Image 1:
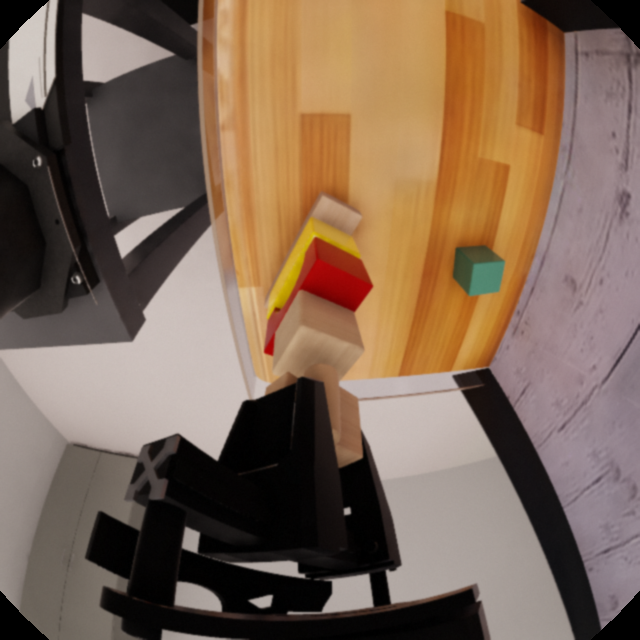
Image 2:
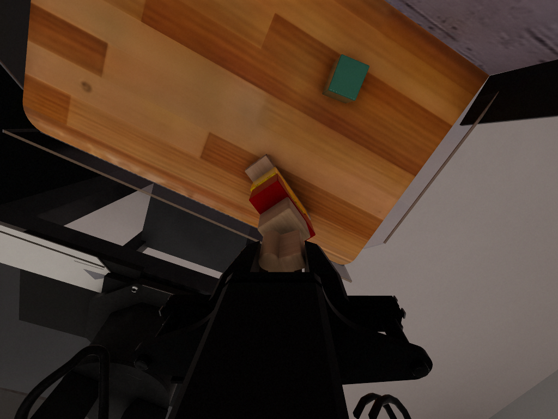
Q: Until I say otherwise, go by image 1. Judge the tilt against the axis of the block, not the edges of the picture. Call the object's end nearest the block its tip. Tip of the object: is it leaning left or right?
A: Right.
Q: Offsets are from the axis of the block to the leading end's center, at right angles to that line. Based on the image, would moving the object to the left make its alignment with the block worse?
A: Yes
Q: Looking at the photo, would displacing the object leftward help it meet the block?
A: No
